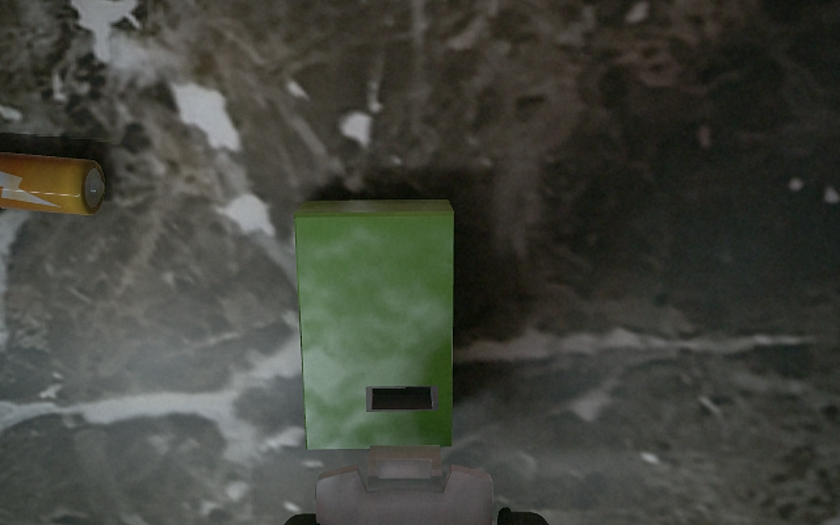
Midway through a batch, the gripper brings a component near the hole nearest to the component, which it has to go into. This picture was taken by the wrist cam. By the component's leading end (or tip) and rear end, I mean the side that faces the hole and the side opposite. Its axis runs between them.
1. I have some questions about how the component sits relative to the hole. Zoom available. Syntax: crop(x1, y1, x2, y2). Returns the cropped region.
crop(360, 330, 550, 520)
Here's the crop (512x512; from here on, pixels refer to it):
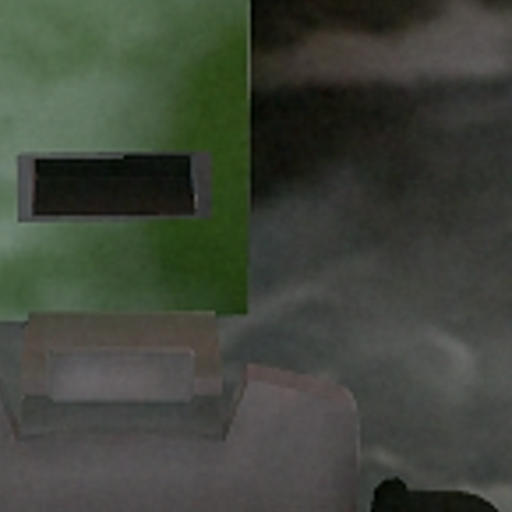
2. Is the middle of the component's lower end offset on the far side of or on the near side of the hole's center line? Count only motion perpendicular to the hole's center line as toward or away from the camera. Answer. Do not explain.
Near side
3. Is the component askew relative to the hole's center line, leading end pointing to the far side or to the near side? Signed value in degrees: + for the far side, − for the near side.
1
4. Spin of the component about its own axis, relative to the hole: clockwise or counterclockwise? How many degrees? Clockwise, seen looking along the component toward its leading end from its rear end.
Clockwise, 1°
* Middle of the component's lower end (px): [122, 320]
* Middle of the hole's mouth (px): [113, 186]
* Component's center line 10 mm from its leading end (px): [120, 418]
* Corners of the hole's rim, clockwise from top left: [31, 158], [195, 155], [195, 214], [32, 217]
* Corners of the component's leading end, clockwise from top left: [29, 304], [214, 304], [214, 336], [29, 336]
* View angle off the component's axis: 29°
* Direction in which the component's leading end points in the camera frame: [-0.02, -0.23, 0.97]
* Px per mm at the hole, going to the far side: 13.2
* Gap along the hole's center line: 23.0 mm
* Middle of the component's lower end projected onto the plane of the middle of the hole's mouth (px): [119, 148]
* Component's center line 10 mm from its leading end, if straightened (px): [123, 420]
